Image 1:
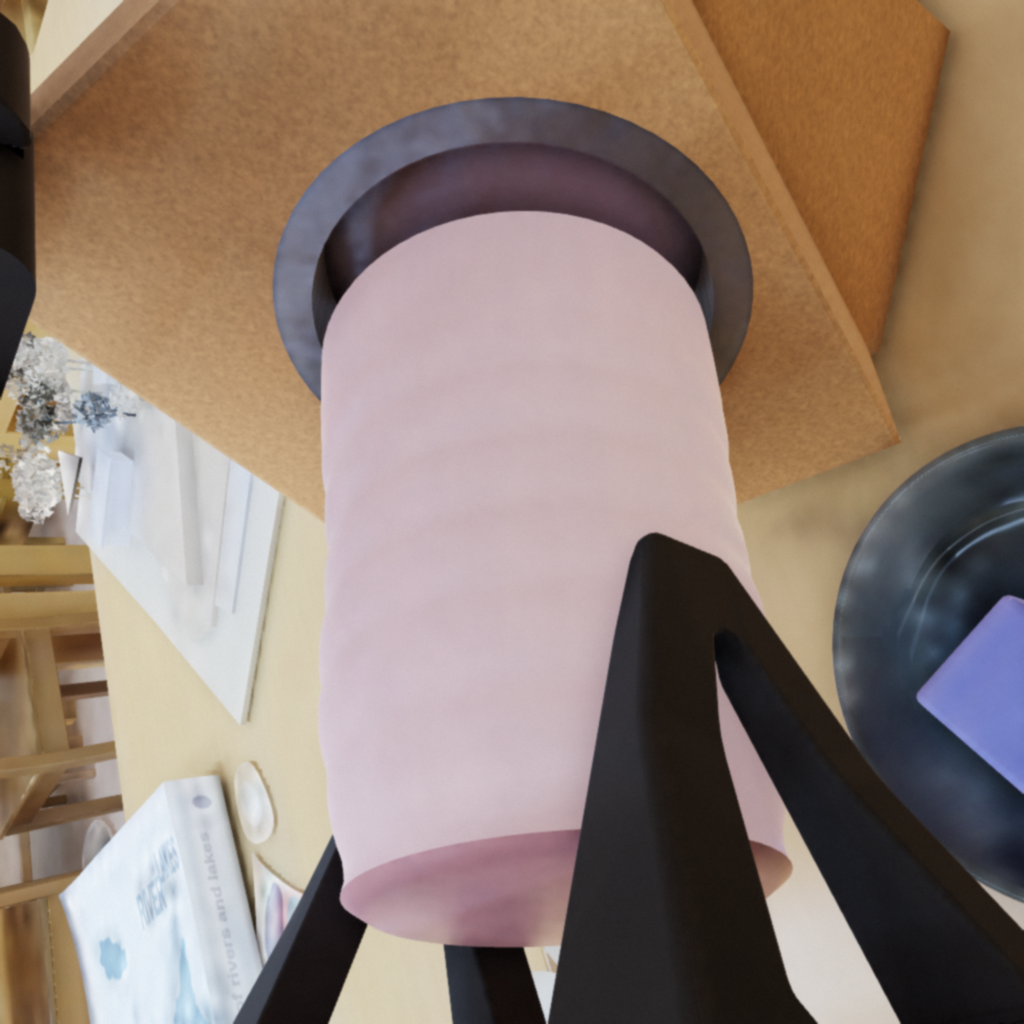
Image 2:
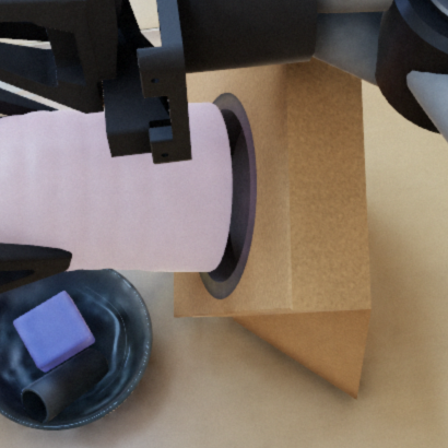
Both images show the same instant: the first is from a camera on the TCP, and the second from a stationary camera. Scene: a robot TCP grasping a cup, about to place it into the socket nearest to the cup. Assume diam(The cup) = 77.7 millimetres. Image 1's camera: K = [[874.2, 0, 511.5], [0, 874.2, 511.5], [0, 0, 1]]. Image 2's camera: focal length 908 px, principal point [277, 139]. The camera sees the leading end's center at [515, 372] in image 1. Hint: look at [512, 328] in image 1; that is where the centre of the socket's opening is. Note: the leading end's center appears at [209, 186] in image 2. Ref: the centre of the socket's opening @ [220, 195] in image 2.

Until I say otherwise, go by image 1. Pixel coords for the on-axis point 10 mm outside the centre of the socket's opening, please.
[512, 363]
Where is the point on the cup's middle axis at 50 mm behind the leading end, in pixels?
[531, 580]
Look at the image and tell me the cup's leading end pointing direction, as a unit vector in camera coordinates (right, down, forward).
[-0.05, -0.81, 0.58]
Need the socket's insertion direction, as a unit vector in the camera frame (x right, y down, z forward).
[0.00, -0.79, 0.61]
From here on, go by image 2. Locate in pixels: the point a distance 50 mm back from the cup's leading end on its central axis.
[100, 186]
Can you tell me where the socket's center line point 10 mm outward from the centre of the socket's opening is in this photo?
[199, 194]
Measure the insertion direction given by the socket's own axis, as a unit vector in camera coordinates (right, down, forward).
[0.93, 0.05, 0.37]
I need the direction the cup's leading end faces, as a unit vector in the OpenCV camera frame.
[0.94, 0.02, 0.33]
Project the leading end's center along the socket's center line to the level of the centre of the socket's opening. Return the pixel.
[214, 186]
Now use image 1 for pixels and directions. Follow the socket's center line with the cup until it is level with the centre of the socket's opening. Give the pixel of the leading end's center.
[515, 364]
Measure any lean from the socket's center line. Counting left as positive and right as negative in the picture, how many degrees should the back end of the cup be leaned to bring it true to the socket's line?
3°
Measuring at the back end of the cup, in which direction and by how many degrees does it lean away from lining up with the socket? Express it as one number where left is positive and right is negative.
-3°
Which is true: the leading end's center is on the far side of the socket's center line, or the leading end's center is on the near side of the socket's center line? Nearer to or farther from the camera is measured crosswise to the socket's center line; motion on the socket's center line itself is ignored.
Far side
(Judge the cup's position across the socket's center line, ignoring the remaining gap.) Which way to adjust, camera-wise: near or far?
Near.
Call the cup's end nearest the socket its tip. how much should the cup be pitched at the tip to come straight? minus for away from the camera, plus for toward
-2°
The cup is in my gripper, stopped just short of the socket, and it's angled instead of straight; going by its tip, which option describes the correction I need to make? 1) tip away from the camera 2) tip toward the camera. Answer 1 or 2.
1
